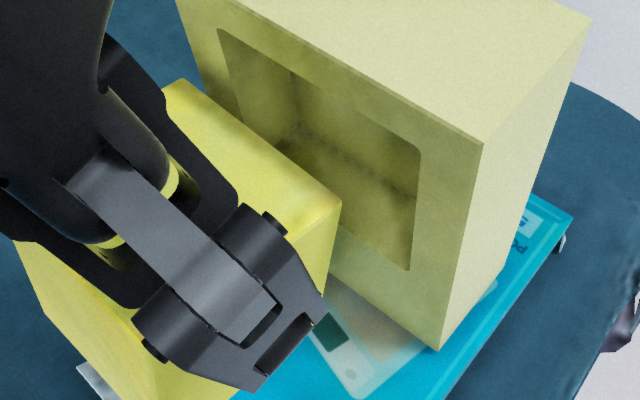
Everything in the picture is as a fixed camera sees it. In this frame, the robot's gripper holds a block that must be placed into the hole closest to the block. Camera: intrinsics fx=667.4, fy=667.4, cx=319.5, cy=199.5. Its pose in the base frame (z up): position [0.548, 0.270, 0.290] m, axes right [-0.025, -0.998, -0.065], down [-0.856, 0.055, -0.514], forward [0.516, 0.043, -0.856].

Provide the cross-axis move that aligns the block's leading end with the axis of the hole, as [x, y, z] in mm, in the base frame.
[-12.0, -13.4, 26.0]
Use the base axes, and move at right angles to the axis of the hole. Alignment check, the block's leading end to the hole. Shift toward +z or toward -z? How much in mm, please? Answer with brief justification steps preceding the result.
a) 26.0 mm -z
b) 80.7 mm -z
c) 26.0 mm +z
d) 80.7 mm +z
Move toward the bottom of the picture ≈ 4.2 mm, along [-0.60, -0.66, -0.45]
Move away from the viewer ≈ -31.3 mm, along [0.30, 0.34, -0.89]
z: 4.2 × -0.45 + -31.3 × -0.89 = 26.0 mm
=> c
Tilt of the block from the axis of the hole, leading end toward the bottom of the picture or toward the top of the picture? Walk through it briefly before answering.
Leading end at (257,204)
50 mm back along its center line: (139,286)
If it were straight, that would be at (151,308)
The difference has a component of 23.1 px toward the top of the picture
At about 3.15 px/mm, that's 23.1 / 3.15 = 7.3 mm
Its rear end leans asin(7.3 / 50) = 8° that way, so its leading end points toward the bottom of the picture
=> Down
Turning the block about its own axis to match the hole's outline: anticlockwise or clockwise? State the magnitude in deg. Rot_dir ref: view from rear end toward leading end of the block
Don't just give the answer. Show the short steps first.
Across its leading end, its midline runs from (190,148) to (332,267)
Matched to the hole, that would run from (190,150) to (332,265)
So it's rolled about 2° clockwise
=> Anticlockwise, 2°
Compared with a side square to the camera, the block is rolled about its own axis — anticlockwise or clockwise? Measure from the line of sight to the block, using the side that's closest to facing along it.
Anticlockwise
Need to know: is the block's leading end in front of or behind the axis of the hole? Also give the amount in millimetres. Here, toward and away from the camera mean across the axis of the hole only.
Behind, 31.3 mm
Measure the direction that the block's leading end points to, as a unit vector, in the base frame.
[0.69, -0.69, -0.22]
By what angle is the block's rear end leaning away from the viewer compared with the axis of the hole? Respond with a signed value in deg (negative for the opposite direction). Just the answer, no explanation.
-10
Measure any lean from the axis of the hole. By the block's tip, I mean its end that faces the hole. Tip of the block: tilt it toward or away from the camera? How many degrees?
Toward, 10°
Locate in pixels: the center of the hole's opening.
(320,159)
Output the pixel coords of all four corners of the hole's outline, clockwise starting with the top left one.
(215,24), (421,149), (410,274), (254,165)
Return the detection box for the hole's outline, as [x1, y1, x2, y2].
[215, 24, 421, 274]
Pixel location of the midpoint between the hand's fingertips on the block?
(185,247)
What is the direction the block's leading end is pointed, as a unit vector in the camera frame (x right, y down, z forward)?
[0.69, -0.51, 0.52]
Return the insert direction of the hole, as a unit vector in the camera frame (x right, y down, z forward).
[0.65, -0.67, 0.35]
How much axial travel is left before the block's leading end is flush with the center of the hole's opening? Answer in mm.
15.7 mm
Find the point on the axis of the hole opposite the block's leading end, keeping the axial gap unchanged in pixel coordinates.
(287,192)
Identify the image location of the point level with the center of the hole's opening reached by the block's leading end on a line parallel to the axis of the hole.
(286,174)
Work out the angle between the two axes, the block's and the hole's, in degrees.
13°
